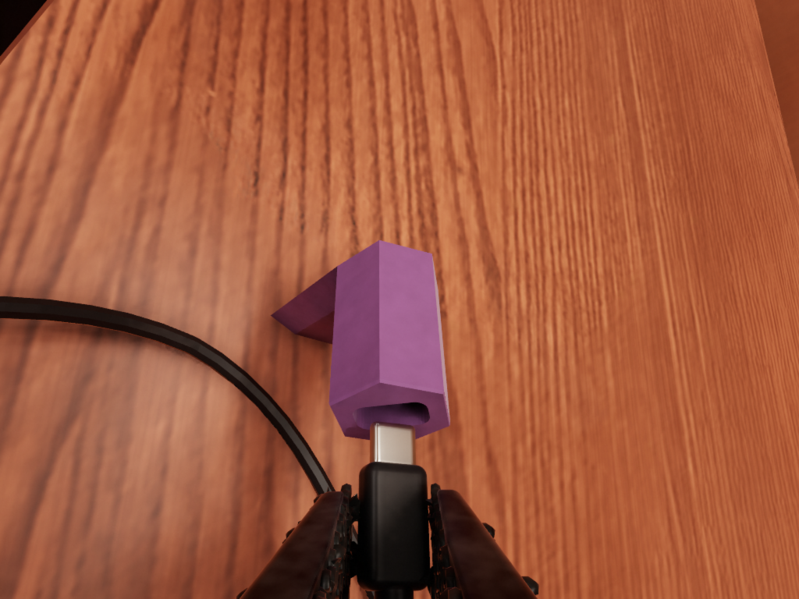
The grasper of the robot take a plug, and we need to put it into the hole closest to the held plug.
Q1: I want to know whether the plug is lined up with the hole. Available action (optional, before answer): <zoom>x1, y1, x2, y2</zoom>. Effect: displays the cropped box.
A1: <zoom>280, 339, 540, 599</zoom>
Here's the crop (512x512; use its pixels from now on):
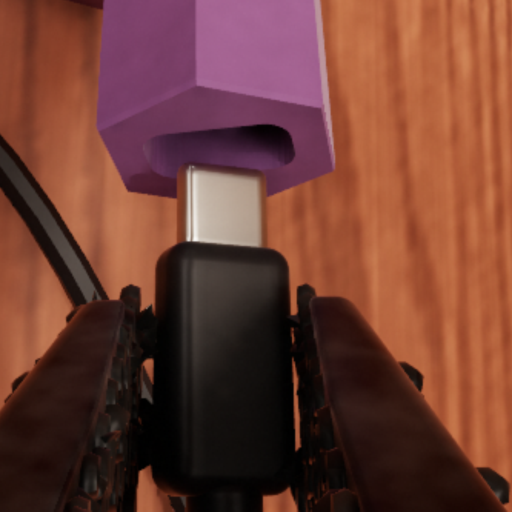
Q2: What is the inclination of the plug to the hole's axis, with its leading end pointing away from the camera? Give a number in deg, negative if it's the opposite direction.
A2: -13
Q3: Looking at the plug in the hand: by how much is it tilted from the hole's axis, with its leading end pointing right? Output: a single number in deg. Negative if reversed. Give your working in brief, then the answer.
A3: Leading end at (222, 166)
20 mm back along its center line: (223, 412)
If it were straight, that would be at (226, 400)
The difference has a component of 3.1 px left
At about 12.75 px/mm, that's 3.1 / 12.75 = 0.2 mm
Its back end leans asin(0.2 / 20) = 1° that way, so its leading end points right
Answer: 1
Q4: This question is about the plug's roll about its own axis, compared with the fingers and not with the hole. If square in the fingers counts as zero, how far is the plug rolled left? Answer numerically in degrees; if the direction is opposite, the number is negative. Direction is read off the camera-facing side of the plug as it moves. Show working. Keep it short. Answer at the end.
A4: Across its leading end, its midline runs from (179, 161) to (263, 171)
Square in the fingers, that would run from (175, 166) to (268, 165)
So it's rolled about 25° right
Answer: -25
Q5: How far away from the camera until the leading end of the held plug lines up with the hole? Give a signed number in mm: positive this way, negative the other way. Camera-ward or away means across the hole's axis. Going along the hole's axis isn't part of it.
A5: 0.0
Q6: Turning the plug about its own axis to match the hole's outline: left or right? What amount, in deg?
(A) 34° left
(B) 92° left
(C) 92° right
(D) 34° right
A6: A
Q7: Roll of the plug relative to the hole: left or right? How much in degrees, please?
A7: Right, 34°
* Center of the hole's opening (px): (219, 152)
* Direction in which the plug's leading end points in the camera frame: [-0.01, -0.88, 0.47]
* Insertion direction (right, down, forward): [-0.03, -0.76, 0.65]
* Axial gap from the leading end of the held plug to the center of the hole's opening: 1.4 mm
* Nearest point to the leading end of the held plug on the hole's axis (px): (219, 166)
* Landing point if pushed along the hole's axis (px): (221, 151)
